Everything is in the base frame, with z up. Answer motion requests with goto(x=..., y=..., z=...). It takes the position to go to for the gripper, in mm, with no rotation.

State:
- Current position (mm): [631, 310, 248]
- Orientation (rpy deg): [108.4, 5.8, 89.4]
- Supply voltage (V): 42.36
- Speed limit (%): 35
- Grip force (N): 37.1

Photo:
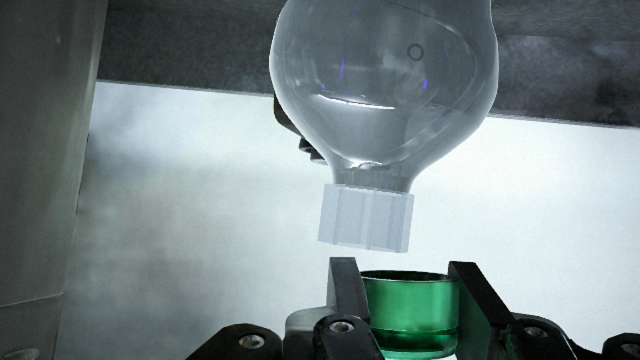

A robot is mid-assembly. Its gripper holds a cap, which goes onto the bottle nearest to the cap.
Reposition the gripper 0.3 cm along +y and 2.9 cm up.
goto(x=631, y=313, z=277)
